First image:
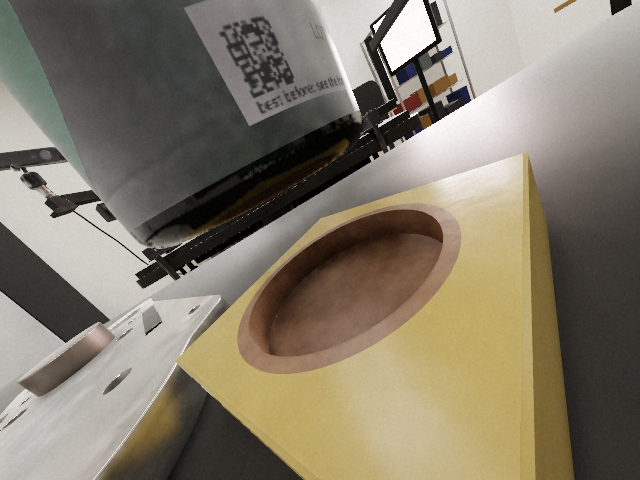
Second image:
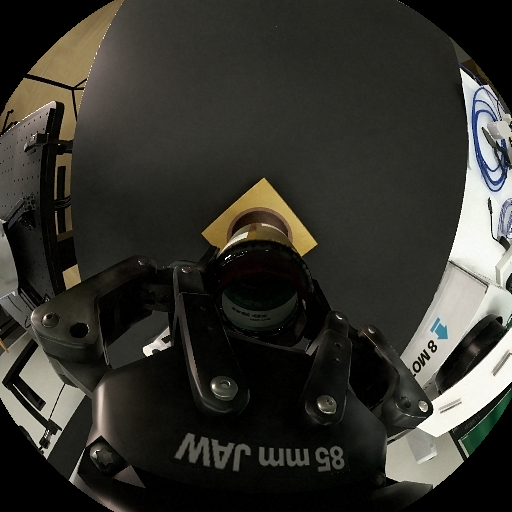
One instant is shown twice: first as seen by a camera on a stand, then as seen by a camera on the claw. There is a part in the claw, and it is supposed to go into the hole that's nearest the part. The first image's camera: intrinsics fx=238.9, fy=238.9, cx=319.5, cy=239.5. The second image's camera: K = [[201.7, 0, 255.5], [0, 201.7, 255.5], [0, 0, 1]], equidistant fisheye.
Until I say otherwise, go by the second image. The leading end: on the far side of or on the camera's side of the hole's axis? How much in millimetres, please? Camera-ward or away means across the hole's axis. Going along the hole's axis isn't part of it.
Far side, 5.7 mm

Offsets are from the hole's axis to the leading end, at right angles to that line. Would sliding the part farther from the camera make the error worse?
Yes

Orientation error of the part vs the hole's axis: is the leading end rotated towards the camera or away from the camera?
Away

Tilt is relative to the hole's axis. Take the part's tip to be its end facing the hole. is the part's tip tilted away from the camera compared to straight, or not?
yes

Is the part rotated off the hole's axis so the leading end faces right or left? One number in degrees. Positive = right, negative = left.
-1

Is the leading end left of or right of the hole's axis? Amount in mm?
Right, 1.6 mm
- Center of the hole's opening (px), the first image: (334, 265)
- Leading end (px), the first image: (264, 191)
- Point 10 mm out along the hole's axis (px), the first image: (319, 241)
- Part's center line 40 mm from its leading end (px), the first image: (172, 34)
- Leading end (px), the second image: (259, 254)
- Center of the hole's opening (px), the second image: (259, 240)
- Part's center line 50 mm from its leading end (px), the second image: (259, 272)
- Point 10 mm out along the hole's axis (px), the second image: (259, 242)
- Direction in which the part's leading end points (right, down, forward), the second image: [0.02, -0.27, 0.96]
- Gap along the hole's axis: 31.8 mm
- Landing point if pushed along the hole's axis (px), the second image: (260, 245)
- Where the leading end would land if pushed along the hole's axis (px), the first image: (320, 276)

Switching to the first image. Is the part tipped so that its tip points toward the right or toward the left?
Its tip points toward the left.

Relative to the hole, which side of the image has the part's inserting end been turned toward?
Left
